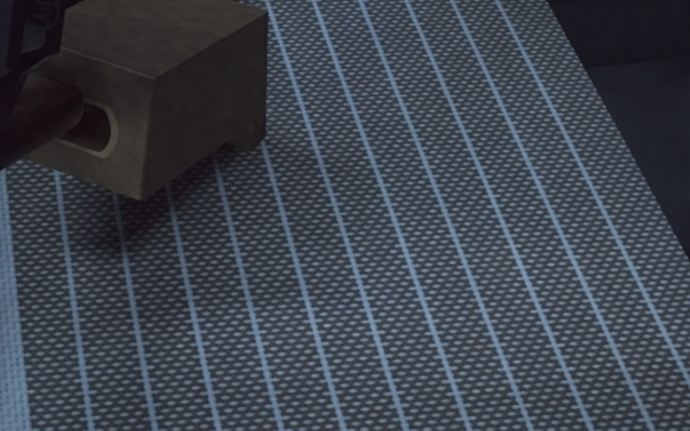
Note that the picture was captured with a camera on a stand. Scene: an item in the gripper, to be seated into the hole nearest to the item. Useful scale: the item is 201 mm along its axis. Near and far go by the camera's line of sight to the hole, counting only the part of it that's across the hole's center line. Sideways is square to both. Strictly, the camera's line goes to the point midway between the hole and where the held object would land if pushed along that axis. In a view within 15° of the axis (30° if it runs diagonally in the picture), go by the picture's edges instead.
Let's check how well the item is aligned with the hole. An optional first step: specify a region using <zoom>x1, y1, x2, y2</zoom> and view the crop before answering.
<zoom>0, 0, 210, 210</zoom>
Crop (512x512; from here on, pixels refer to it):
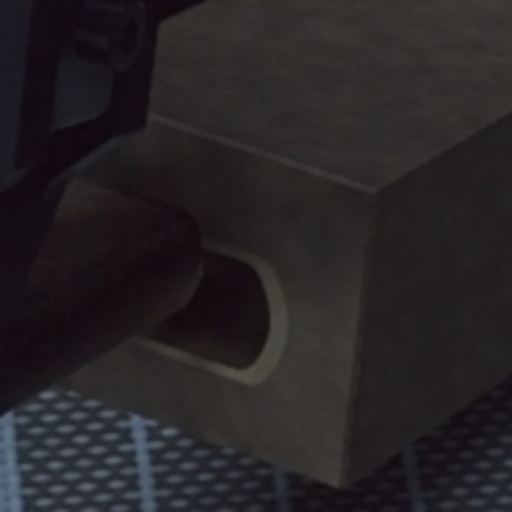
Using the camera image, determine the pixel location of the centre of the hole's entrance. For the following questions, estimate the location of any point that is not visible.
(178, 294)
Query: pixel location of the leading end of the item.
(124, 232)
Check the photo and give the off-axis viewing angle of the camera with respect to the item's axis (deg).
33
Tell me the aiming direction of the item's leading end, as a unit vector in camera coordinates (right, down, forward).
[0.33, -0.34, 0.88]
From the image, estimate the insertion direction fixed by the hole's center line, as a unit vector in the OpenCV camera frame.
[0.41, -0.36, 0.84]
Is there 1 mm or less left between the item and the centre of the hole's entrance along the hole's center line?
yes
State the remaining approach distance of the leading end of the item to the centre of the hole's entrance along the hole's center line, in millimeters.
0.8 mm
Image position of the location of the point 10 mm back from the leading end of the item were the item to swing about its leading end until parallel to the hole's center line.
(61, 267)
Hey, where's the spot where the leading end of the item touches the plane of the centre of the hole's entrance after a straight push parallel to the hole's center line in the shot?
(129, 230)
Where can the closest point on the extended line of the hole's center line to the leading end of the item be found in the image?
(174, 297)
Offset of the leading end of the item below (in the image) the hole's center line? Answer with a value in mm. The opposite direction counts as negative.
-7.1
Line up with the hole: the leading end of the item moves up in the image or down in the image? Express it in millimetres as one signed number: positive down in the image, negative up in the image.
7.1
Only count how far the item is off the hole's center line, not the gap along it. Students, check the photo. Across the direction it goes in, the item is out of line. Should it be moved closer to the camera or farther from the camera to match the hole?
Closer
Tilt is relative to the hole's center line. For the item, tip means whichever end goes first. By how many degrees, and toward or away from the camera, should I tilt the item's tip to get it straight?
6 degrees, toward the camera.
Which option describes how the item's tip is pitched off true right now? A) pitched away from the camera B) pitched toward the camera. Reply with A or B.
A
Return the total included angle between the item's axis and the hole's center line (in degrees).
6
